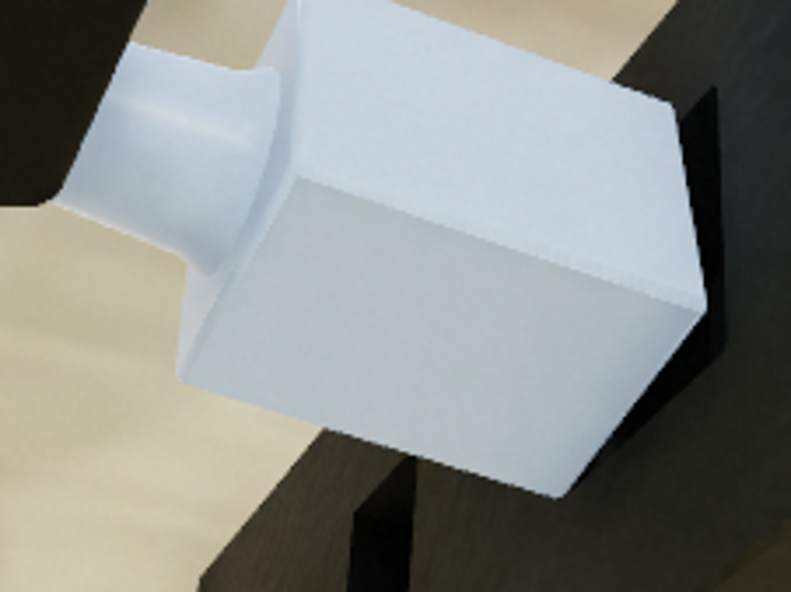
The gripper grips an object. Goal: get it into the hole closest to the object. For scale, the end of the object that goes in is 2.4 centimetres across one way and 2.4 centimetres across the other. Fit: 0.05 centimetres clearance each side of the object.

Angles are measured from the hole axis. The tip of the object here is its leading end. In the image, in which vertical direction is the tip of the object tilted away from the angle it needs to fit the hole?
Down

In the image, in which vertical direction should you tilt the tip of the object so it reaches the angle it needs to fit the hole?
Up

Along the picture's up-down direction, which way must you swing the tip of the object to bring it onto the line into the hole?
Upward

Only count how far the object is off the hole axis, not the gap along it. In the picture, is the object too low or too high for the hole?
It's too low in the picture.

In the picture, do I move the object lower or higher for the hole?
Move it higher in the picture.

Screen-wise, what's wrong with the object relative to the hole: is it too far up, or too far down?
It's too far down on the screen.

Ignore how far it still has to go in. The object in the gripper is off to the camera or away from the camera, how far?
Away from the camera, 1.5 mm.

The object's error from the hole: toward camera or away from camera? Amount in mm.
Away from camera, 1.5 mm.

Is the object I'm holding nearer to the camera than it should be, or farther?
It's farther than it should be.

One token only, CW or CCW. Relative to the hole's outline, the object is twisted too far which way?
CCW

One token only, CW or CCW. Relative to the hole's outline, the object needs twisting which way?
CW

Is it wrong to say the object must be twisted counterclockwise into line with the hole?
Yes
